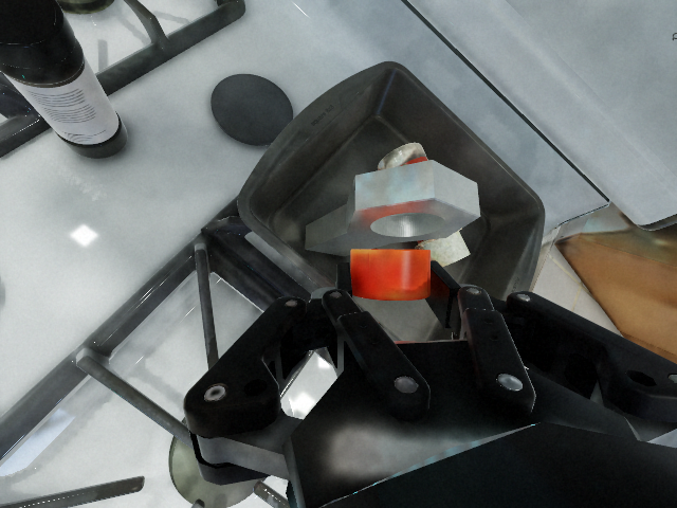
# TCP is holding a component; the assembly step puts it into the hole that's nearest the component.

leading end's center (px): (389, 249)
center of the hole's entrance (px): (407, 226)
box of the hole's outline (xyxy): [370, 212, 445, 236]
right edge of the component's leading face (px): (430, 249)
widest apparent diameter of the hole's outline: 75 px
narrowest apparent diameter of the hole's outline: 24 px
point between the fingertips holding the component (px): (385, 275)
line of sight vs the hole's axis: 71.3 degrees
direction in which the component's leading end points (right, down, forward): [0.01, -1.00, -0.02]
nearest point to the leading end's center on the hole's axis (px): (408, 255)
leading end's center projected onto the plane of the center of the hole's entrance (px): (389, 218)
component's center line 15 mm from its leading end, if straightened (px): (390, 276)
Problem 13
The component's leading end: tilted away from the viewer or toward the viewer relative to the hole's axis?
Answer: toward
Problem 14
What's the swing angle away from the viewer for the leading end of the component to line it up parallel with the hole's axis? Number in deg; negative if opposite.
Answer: +14.5
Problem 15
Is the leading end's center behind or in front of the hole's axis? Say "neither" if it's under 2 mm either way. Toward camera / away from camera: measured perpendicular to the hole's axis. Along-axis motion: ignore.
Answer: in front
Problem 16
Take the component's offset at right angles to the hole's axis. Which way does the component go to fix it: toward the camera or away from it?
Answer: Away from the camera, 15.4 mm.
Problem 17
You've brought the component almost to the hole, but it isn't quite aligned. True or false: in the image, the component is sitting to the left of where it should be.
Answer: True
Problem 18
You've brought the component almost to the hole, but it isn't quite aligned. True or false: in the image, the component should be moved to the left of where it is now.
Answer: False
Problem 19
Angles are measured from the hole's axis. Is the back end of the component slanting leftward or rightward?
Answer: It slants leftward.
